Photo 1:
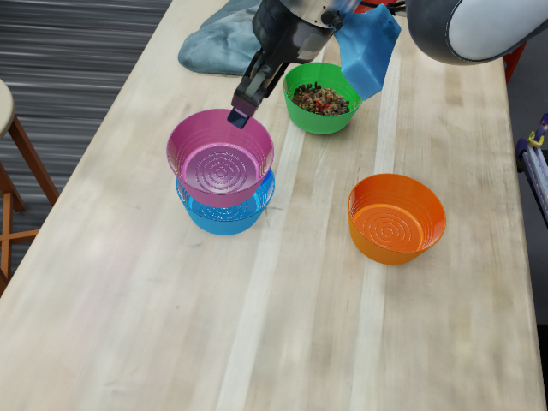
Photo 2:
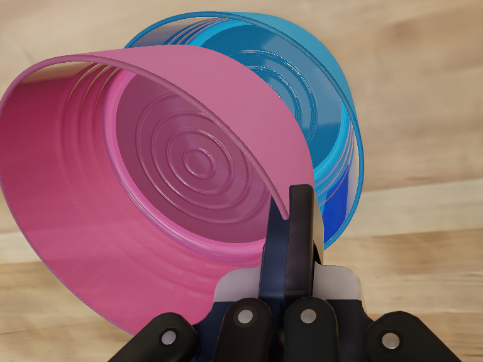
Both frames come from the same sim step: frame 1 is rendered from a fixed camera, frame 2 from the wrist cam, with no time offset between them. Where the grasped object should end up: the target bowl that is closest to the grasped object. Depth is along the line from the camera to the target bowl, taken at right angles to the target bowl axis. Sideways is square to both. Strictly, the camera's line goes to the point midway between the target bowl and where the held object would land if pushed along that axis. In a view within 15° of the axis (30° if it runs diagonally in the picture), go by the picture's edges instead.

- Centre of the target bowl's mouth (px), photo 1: (225, 181)
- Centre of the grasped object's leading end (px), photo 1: (221, 174)
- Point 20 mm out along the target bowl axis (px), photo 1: (226, 170)
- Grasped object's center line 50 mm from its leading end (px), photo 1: (221, 148)
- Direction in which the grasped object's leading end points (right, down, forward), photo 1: [-0.08, 0.52, 0.85]
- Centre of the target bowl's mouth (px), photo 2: (223, 155)
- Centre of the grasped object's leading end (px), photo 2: (203, 158)
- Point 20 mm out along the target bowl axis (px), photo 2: (204, 178)
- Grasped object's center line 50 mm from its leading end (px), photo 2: (131, 231)
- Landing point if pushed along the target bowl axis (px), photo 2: (215, 144)
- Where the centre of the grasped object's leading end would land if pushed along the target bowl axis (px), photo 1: (221, 181)

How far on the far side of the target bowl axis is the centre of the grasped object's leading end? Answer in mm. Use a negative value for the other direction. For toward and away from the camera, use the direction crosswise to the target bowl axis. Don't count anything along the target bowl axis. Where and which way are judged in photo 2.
-1.5

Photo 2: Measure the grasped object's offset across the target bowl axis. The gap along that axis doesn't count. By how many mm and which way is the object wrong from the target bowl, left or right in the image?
5.4 mm left

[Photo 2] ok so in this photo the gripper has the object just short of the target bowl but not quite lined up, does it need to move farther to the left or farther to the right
farther to the right

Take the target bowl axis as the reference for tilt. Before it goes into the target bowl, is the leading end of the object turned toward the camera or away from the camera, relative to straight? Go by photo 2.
toward

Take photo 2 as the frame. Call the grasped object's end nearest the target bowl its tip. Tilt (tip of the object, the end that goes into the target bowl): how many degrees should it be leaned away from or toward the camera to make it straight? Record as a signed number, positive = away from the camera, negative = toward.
5°

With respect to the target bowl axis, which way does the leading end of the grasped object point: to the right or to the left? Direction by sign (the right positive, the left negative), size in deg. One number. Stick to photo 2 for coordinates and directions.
2

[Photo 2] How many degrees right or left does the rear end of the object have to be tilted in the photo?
2° right.

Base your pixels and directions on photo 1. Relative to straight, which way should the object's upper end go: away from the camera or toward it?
Its upper end should go away from the camera.

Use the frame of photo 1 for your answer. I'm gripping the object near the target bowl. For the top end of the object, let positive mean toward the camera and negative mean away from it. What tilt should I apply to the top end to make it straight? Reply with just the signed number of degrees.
-6
